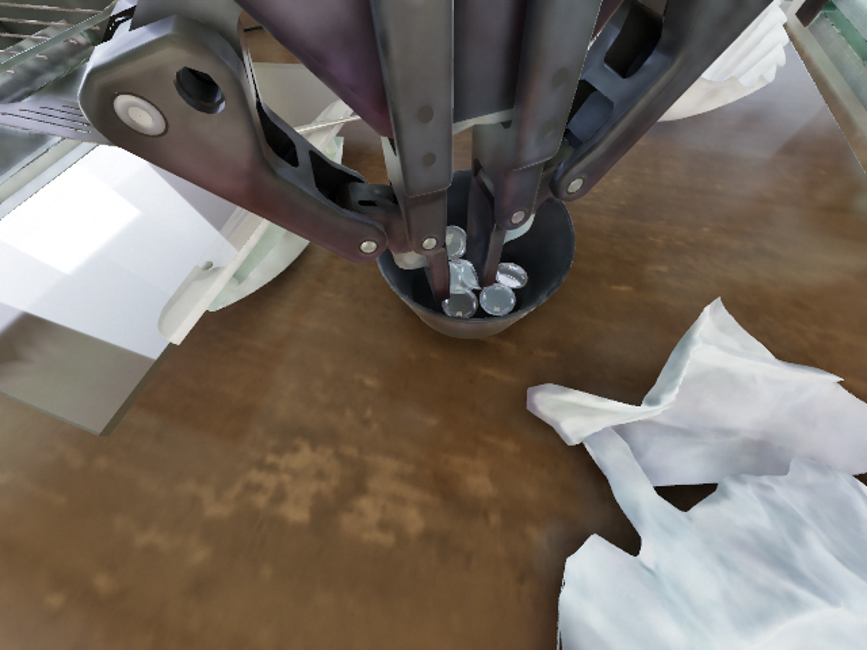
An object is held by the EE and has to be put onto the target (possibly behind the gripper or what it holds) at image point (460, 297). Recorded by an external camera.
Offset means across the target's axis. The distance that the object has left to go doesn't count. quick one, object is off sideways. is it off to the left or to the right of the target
to the left
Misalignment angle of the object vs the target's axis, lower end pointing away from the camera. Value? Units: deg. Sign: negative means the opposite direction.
-4
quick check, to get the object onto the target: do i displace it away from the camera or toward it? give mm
toward the camera, 2 mm
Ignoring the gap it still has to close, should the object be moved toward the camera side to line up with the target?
Yes
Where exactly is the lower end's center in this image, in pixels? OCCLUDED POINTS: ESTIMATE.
[459, 281]
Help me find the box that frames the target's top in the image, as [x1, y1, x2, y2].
[449, 288, 471, 307]
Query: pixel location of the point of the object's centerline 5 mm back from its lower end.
[458, 274]
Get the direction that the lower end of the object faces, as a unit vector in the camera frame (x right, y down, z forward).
[0.10, 0.50, 0.86]
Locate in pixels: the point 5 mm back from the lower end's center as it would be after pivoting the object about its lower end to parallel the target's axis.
[459, 274]
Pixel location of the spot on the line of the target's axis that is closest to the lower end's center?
[461, 284]
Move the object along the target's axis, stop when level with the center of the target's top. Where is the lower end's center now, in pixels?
[458, 294]
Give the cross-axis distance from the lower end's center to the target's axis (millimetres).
2
